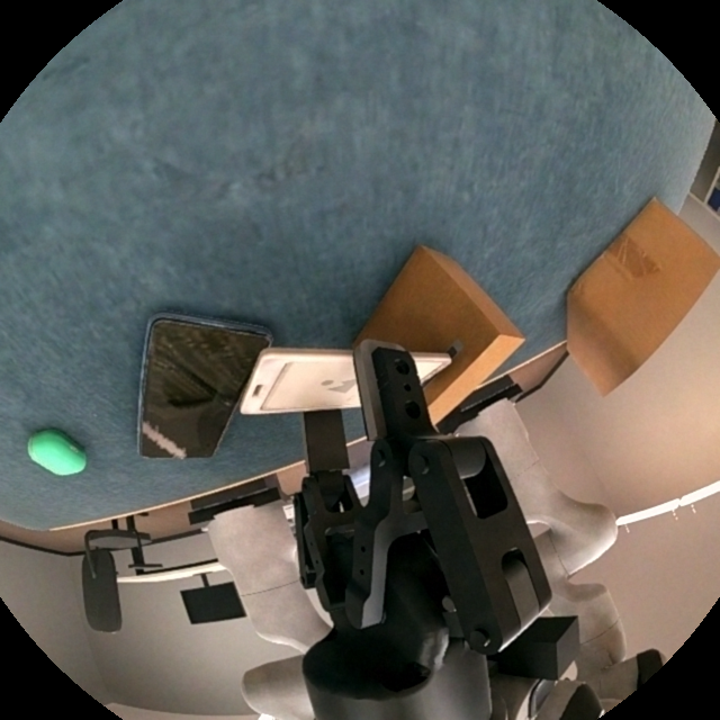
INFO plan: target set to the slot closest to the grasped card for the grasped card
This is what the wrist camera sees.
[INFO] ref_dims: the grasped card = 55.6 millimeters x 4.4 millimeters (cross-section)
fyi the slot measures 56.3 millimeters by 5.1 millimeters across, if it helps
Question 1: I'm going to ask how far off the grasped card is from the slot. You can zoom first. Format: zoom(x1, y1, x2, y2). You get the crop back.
zoom(200, 220, 510, 530)
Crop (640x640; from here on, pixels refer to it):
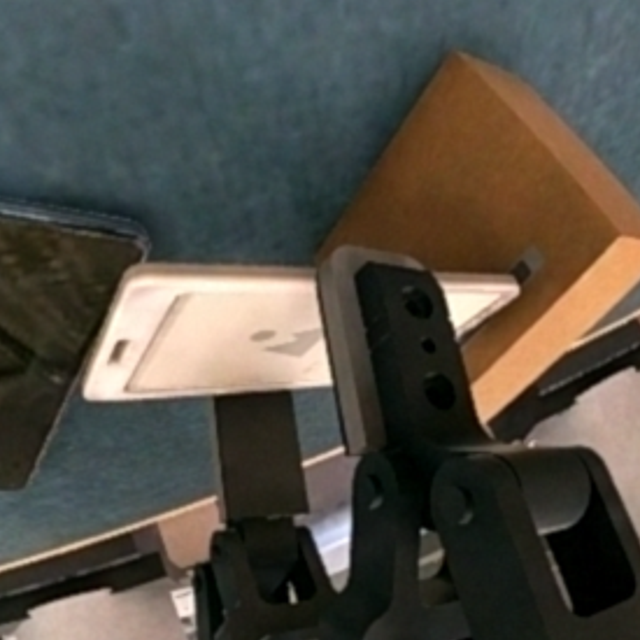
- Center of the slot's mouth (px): (463, 334)
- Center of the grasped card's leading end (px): (453, 332)
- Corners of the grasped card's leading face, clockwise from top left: (396, 364), (516, 276), (523, 291), (400, 378)
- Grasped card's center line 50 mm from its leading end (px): (292, 339)
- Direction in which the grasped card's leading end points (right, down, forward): [0.84, 0.01, 0.54]
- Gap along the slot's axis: 3 mm
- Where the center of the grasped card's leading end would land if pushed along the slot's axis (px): (460, 332)
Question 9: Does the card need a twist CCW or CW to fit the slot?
It needs a 12° twist CCW.
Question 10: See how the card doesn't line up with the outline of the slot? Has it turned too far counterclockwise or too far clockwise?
clockwise
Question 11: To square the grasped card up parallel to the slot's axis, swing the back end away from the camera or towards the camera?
Towards
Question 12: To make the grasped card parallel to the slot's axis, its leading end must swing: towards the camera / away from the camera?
Away
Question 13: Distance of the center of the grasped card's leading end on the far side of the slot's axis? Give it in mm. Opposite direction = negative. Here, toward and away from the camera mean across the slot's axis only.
1
